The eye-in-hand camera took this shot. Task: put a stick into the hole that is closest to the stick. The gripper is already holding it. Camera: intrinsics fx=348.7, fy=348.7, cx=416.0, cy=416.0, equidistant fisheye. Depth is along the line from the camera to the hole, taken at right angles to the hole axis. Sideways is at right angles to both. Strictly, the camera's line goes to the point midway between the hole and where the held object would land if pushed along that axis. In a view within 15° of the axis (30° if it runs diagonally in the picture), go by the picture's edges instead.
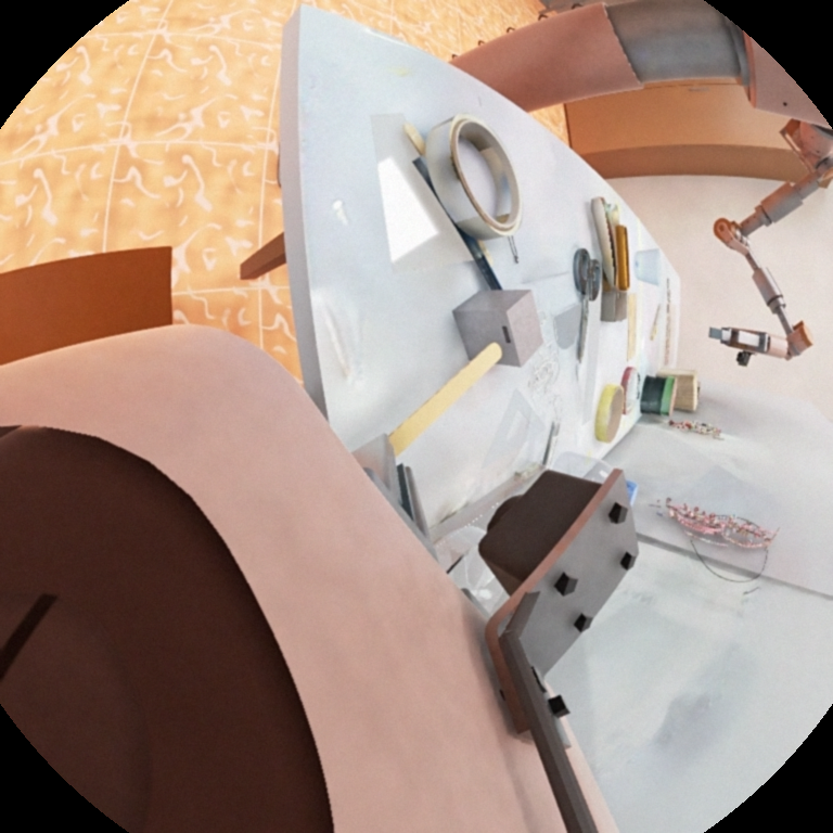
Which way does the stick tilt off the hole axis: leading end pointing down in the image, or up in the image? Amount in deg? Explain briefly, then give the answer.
Leading end at (498, 347)
50 mm back along its center line: (441, 400)
If it were straight, that would be at (443, 401)
The difference has a component of 1.9 px up in the image
At about 2.1 px/mm, that's 1.9 / 2.1 = 0.9 mm
Its rear end leans asin(0.9 / 50) = 1° that way, so its leading end points down in the image
Answer: Down, 1°

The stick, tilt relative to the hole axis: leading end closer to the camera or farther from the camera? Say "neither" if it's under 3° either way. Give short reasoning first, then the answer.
If it were straight, the stick would be seen about 47° from end-on
It's seen about 48° from end-on
Its rear end leans 48 - 47 = 1° farther from the camera, so its leading end points closer to the camera
Answer: neither

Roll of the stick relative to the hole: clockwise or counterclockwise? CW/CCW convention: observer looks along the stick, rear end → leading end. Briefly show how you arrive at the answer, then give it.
Across its leading end, its midline runs from (495, 342) to (501, 353)
Matched to the hole, that would run from (497, 342) to (500, 353)
So it's rolled about 14° counterclockwise
Answer: Counterclockwise

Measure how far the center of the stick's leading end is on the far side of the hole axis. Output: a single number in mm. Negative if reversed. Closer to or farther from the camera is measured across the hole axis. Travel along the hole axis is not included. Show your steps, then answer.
Leading end at (498, 347), hole at (506, 334)
Gap along the axis ≈ 9.3 mm
Pushed straight in, it lands at (507, 339)
Its miss has a component of 3.0 px farther from the camera
Scale that way ≈ 1.23 px/mm
Offset = 3.0 / 1.23 = 2.4 mm
Answer: 2.4

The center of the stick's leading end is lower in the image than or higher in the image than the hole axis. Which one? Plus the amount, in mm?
Lower, 2.4 mm

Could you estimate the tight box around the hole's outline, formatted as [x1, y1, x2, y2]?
[501, 325, 511, 343]

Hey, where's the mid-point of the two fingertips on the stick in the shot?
(376, 466)

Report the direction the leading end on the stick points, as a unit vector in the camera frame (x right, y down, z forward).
[0.67, -0.61, 0.42]
